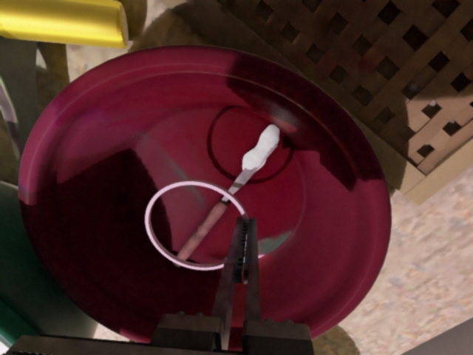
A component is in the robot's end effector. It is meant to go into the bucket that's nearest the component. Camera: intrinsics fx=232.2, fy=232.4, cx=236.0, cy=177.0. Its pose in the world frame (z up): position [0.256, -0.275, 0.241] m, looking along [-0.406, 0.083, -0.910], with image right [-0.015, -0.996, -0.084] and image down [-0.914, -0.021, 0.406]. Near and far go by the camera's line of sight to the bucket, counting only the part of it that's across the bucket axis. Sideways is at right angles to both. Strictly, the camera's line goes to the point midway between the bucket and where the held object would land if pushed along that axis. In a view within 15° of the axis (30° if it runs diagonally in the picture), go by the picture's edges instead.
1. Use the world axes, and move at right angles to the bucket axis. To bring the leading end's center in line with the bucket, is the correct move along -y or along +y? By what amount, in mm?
+y, 4.8 mm
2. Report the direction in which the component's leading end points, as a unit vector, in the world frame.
[-0.01, -0.02, -1.00]
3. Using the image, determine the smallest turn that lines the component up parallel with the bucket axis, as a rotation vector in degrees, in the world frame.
[1, 0, 0]
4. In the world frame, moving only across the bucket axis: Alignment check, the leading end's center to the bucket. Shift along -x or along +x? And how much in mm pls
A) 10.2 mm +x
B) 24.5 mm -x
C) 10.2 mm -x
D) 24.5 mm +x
B
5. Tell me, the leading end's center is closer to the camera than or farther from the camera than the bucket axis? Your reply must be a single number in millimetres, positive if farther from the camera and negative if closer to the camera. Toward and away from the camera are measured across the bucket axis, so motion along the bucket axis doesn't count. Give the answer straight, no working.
-24.6
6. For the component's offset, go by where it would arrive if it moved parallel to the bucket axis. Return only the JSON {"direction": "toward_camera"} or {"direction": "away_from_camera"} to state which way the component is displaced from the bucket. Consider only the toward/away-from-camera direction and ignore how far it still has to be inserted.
{"direction": "toward_camera"}
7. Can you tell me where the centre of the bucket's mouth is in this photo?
x=195, y=247
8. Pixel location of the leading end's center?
x=197, y=226
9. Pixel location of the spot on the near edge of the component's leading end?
x=213, y=183
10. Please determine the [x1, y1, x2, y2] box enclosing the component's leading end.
[147, 179, 250, 266]
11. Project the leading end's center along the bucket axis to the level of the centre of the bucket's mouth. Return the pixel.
x=198, y=224
